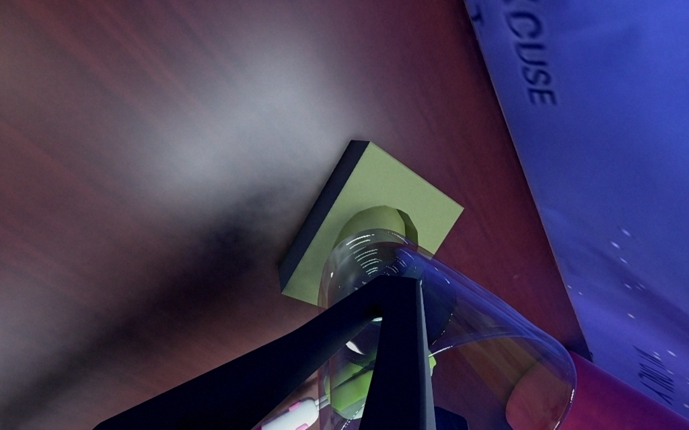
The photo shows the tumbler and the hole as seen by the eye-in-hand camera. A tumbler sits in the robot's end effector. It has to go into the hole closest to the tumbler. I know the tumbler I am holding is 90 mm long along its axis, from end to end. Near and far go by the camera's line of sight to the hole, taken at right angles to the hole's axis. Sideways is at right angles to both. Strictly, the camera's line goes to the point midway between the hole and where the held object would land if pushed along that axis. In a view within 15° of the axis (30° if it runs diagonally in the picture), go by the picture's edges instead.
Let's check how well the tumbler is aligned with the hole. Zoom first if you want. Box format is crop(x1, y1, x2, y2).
crop(230, 50, 610, 430)
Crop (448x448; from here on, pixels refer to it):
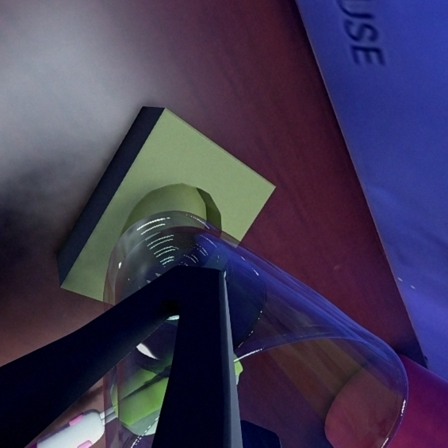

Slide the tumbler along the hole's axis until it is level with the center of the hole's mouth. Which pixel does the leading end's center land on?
x=148, y=240

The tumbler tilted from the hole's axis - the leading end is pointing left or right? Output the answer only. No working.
right

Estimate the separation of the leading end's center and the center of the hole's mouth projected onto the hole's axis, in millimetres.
27

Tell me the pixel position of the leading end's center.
x=165, y=262

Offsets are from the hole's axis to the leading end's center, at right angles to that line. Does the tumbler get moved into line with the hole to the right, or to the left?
right

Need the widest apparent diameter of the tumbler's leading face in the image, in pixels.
115

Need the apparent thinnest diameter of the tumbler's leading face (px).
95

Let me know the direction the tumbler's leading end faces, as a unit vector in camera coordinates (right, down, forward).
[-0.20, -0.34, 0.92]

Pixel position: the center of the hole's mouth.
x=173, y=235
